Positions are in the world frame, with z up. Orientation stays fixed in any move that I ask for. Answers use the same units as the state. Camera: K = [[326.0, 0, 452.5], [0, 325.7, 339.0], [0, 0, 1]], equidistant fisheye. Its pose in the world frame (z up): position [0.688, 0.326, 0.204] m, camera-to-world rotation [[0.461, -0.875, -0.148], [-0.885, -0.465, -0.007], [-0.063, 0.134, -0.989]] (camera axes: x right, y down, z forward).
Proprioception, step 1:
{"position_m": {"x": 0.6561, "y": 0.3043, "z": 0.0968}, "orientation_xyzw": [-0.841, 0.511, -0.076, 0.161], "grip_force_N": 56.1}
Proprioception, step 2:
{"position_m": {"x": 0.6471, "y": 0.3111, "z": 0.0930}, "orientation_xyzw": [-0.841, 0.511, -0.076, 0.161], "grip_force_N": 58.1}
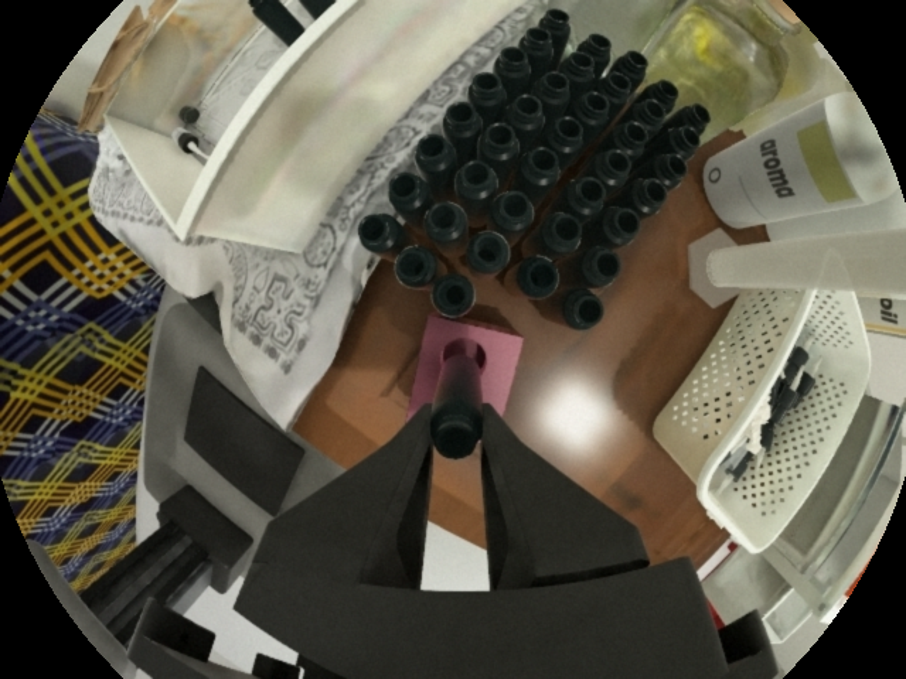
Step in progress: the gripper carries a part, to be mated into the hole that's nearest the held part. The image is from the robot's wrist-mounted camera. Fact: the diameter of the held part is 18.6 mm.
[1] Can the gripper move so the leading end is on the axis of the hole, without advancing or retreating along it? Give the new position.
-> {"x": 0.6519, "y": 0.3123, "z": 0.0930}
